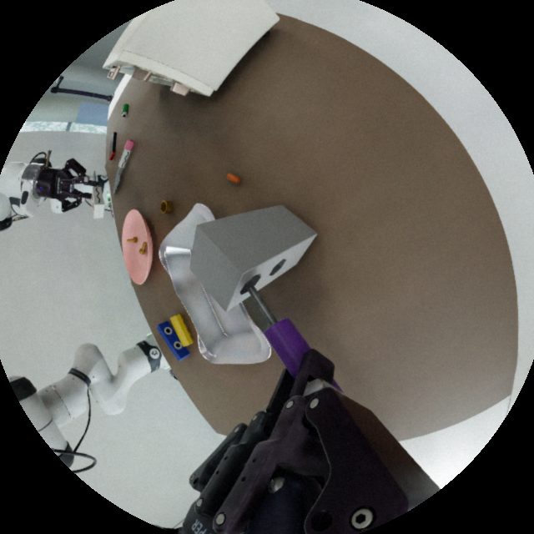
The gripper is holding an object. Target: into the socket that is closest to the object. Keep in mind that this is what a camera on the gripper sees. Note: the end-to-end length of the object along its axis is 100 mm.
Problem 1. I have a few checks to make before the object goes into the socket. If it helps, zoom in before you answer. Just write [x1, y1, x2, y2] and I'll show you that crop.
[190, 260, 320, 390]
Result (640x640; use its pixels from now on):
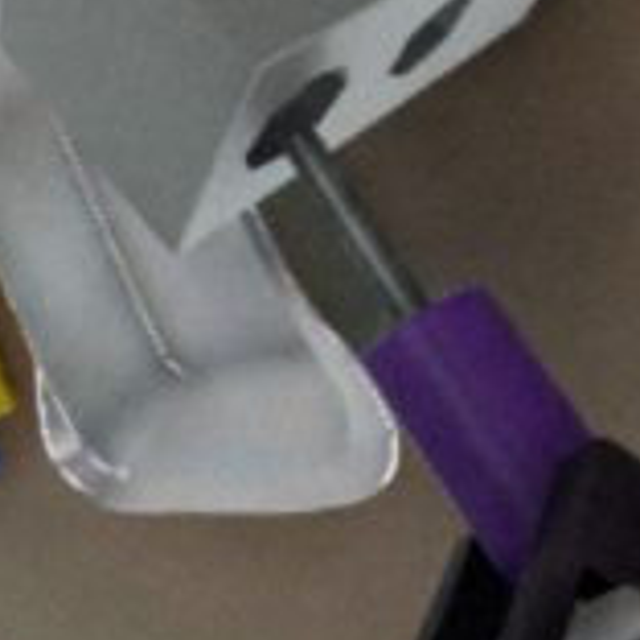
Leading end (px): [297, 136]
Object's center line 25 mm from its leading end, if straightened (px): [410, 253]
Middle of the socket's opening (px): [297, 119]
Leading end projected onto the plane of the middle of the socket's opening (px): [279, 118]
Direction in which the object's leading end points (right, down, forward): [-0.53, -0.70, 0.49]
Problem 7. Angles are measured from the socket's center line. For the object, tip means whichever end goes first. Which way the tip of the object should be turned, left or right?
It should be turned to the left.
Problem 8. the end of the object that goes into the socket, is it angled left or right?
right
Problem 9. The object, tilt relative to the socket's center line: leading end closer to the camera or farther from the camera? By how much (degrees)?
13 degrees farther
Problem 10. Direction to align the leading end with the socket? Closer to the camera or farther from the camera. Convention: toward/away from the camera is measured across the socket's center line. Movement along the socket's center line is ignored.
Farther
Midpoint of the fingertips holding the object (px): [580, 526]
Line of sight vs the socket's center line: 75 degrees
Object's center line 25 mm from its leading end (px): [382, 266]
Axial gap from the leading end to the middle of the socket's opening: 4 mm
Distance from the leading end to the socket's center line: 8 mm
